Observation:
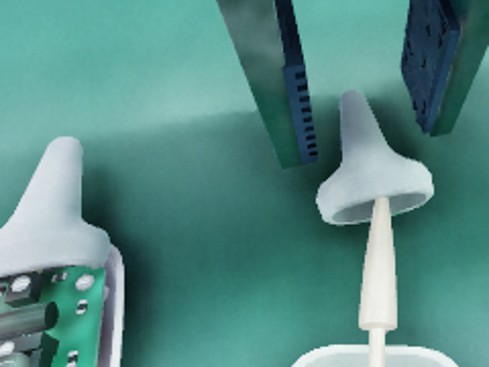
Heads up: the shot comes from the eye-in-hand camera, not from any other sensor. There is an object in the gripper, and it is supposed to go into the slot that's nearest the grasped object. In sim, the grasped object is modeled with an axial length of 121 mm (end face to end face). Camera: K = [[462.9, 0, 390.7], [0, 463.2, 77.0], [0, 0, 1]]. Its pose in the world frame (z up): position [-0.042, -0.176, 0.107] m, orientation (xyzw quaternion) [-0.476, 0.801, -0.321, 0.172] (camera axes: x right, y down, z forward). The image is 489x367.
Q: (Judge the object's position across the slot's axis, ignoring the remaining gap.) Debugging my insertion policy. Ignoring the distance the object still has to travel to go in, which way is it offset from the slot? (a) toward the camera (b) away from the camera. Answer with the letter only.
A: a
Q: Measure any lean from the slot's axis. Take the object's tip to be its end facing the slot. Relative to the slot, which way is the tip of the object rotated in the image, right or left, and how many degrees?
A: Right, 16 degrees
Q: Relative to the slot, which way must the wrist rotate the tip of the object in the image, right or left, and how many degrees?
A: Left, 16 degrees
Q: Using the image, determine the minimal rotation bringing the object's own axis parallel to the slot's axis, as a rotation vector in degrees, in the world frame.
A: [0, 1, 16]
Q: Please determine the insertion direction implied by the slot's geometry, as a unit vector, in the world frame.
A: [0.97, -0.25, 0.00]
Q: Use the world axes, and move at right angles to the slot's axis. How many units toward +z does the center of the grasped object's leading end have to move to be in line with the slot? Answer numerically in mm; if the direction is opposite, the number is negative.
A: -6.9
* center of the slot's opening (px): (380, 207)
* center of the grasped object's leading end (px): (381, 199)
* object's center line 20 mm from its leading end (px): (378, 299)
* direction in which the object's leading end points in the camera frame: [0.02, -0.75, 0.66]
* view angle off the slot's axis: 64°
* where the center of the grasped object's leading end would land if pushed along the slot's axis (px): (379, 192)
